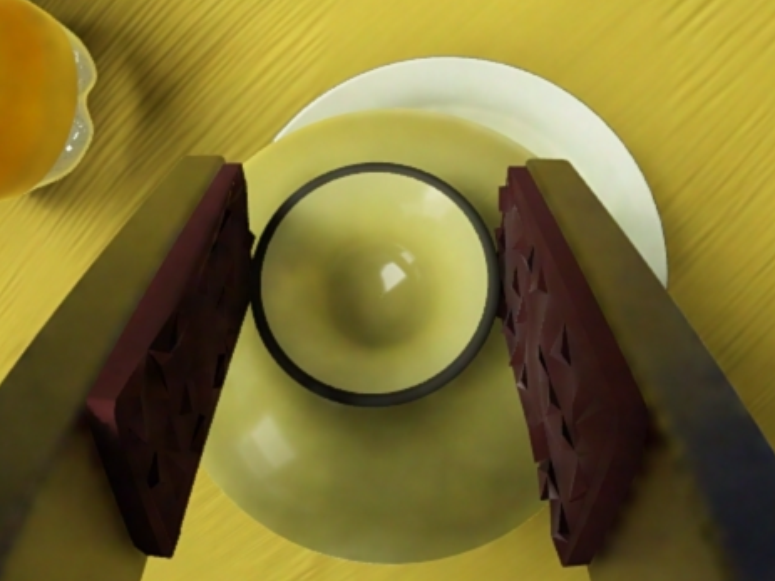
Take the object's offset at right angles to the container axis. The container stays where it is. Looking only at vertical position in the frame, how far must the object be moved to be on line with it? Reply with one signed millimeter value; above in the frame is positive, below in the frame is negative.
+2.8 mm
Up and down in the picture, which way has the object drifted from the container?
Down
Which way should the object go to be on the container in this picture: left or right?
right
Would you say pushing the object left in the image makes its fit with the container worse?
Yes
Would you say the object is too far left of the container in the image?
Yes
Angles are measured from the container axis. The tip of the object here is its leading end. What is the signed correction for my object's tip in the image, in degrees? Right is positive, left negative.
3°
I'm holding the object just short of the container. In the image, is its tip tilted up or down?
Down
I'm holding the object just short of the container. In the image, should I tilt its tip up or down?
Up
